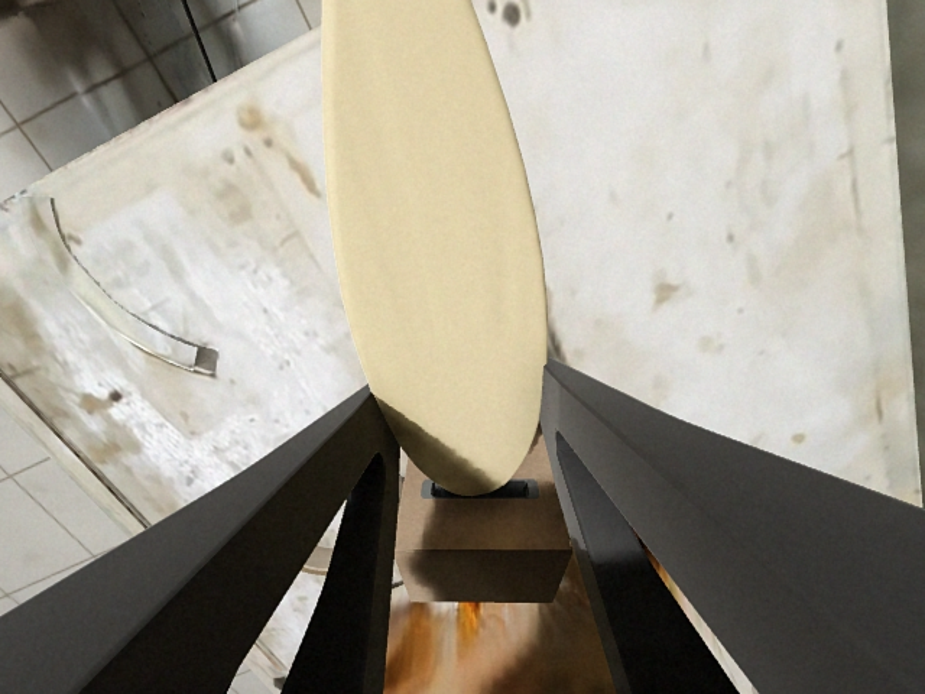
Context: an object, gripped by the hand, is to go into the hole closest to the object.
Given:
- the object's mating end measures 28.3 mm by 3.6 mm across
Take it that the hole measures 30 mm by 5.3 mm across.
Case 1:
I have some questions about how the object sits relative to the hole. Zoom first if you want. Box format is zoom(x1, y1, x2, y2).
zoom(210, 0, 780, 570)
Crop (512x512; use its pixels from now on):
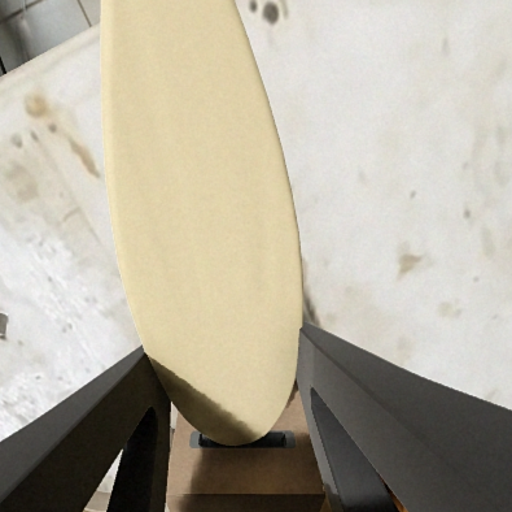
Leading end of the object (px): [242, 439]
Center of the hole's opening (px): [242, 439]
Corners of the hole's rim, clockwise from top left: [199, 432], [284, 432], [287, 446], [198, 446]
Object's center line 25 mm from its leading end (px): [235, 399]
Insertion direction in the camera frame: [0.03, 0.80, 0.60]
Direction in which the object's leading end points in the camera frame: [0.11, 0.72, 0.68]
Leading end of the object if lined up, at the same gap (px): [242, 429]
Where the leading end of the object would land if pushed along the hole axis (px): [242, 449]

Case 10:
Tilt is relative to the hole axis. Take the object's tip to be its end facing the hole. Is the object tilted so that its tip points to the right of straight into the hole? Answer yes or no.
yes

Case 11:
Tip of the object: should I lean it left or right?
Left.

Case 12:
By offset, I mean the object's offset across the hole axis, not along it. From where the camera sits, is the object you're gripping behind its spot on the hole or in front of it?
In front

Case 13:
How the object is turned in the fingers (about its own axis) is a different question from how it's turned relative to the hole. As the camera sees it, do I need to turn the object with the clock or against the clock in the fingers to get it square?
with

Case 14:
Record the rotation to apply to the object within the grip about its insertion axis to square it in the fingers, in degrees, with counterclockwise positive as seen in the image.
-5°

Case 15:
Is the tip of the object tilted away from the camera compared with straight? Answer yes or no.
yes

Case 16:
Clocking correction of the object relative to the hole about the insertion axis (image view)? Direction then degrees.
CW 9 deg

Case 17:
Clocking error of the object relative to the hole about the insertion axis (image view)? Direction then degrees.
CCW 9 deg
